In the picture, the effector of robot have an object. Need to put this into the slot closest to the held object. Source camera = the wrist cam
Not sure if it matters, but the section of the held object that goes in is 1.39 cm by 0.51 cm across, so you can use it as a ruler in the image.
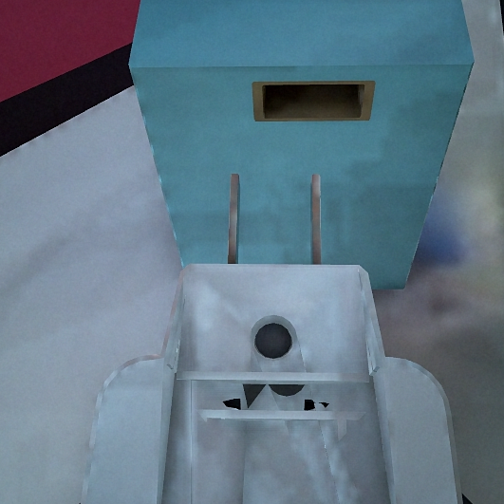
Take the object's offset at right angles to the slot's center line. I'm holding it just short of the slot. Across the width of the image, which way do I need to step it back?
To the right.
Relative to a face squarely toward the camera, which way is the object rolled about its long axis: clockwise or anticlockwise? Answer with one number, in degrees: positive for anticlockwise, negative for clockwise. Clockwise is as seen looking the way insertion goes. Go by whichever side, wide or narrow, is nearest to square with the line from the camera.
0
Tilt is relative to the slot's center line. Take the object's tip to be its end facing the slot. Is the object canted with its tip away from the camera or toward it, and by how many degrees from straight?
Tip toward the camera, 12°
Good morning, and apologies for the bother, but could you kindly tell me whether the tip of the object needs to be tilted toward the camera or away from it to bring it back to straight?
Away
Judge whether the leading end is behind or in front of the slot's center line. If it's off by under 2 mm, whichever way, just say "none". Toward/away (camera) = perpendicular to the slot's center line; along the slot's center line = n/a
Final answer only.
Behind
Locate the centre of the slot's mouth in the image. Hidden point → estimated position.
(312, 101)
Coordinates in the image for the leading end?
(275, 180)
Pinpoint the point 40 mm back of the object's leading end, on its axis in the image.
(272, 439)
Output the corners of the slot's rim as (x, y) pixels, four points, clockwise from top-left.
(262, 85), (365, 84), (360, 117), (263, 118)
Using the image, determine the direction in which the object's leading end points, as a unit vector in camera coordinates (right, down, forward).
[0.02, -0.94, 0.33]
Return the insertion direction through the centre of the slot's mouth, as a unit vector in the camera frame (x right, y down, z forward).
[0.02, -0.85, 0.52]
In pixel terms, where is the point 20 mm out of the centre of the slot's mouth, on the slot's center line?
(315, 200)
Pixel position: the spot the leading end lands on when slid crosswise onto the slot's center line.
(314, 158)
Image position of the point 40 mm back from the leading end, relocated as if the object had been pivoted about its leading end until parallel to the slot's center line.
(271, 427)
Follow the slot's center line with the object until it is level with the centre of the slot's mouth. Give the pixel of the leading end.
(276, 125)
